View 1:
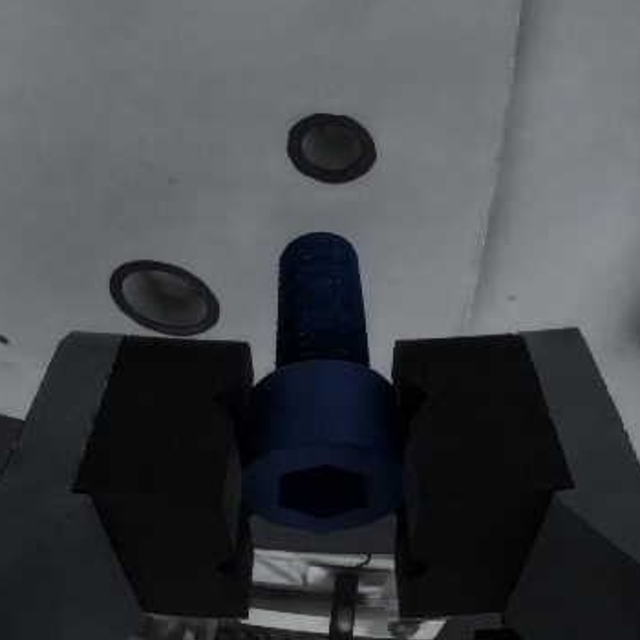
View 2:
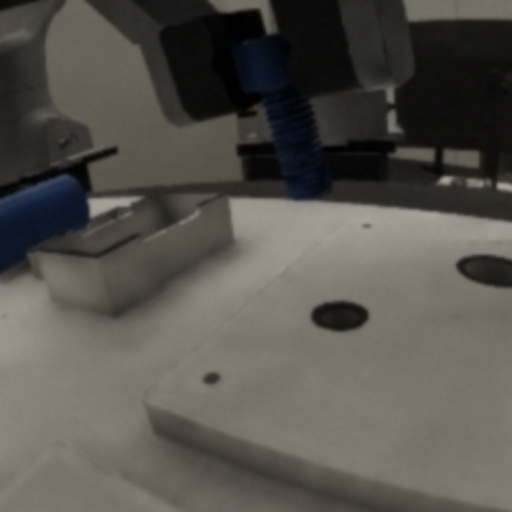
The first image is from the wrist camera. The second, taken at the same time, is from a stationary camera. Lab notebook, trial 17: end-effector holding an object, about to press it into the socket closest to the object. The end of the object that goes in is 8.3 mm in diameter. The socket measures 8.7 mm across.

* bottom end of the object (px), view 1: [318, 260]
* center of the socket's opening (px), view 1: [330, 150]
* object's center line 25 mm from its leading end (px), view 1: [322, 453]
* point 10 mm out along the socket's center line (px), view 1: [323, 195]
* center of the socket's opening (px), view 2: [339, 315]
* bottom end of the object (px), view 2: [311, 193]
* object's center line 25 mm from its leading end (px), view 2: [275, 57]
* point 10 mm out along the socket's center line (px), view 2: [338, 273]
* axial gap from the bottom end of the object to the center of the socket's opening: 28.8 mm
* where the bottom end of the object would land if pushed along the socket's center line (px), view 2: [319, 330]
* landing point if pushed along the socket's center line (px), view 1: [342, 108]
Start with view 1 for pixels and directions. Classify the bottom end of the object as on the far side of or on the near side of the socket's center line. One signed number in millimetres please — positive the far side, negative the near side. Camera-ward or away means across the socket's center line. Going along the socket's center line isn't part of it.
-7.5
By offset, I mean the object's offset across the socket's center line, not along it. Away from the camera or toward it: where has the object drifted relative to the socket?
Toward it
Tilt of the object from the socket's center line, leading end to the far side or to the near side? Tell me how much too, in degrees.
far side, 10 deg
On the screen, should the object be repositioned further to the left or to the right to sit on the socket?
It should be repositioned further to the left.
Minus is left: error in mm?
0.7 mm
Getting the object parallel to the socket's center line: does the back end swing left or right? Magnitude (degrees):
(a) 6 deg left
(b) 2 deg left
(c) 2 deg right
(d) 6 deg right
a
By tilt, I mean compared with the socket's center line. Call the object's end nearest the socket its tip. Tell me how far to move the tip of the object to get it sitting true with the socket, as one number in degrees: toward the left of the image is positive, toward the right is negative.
-6°
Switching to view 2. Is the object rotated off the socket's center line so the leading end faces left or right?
right
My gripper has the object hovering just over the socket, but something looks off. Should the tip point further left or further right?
Further left.
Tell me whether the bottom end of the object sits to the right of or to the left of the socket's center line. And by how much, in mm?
left, 4.5 mm
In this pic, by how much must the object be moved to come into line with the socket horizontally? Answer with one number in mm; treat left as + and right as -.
-4.5 mm
